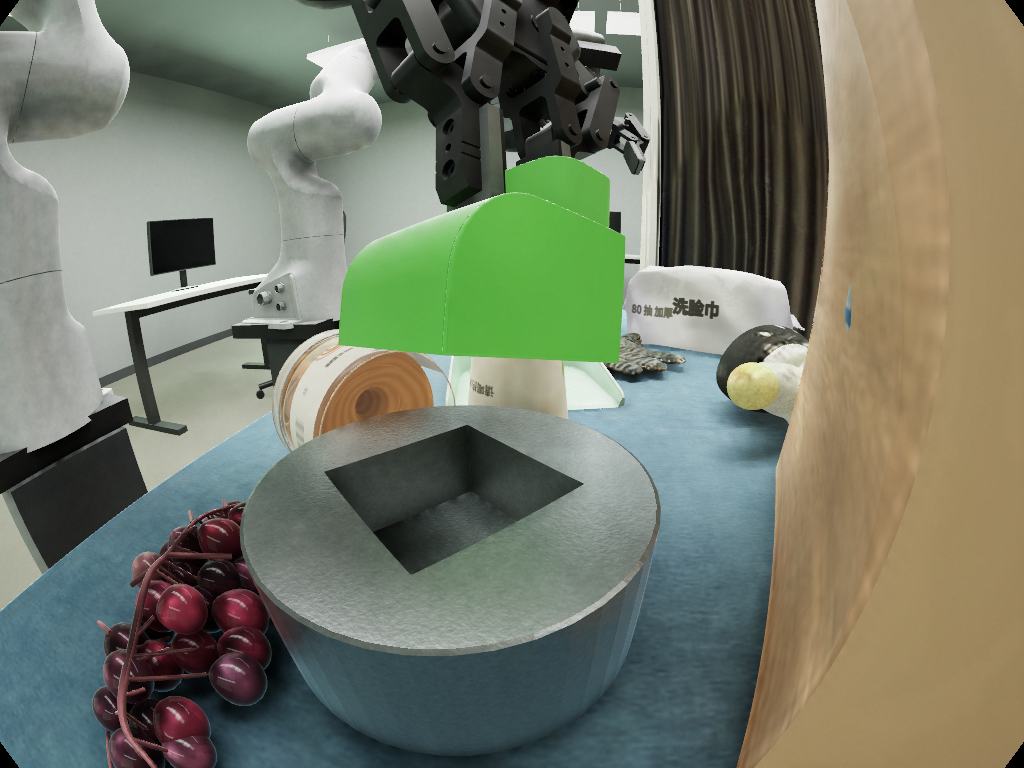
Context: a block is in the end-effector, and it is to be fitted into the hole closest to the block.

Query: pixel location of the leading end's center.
[473, 353]
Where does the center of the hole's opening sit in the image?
[446, 480]
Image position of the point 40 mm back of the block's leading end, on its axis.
[482, 220]
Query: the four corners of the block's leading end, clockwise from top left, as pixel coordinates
[337, 345], [486, 351], [619, 363], [445, 355]
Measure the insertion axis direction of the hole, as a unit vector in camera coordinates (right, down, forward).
[0.01, 0.95, 0.32]
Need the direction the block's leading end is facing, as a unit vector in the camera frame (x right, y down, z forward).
[-0.07, 0.99, 0.09]
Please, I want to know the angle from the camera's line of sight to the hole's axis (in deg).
59°
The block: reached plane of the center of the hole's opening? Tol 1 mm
no
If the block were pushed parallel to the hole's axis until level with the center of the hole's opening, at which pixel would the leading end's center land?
[478, 474]
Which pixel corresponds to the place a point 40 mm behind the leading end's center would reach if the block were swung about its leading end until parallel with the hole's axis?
[469, 214]
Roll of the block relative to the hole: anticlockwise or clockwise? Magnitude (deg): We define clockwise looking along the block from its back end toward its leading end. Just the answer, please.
anticlockwise, 1°
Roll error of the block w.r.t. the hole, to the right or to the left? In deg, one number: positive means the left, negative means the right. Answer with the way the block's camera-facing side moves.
-1
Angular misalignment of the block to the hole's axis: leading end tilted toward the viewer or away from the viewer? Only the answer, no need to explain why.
toward
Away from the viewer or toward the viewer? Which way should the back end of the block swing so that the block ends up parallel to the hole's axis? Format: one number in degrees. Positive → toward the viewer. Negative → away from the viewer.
13
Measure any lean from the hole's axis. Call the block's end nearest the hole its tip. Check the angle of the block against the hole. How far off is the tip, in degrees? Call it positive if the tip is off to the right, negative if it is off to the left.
-6°
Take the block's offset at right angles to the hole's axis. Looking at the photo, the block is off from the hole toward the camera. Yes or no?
No
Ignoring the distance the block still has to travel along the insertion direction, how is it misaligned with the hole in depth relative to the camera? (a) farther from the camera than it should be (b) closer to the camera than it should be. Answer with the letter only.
a
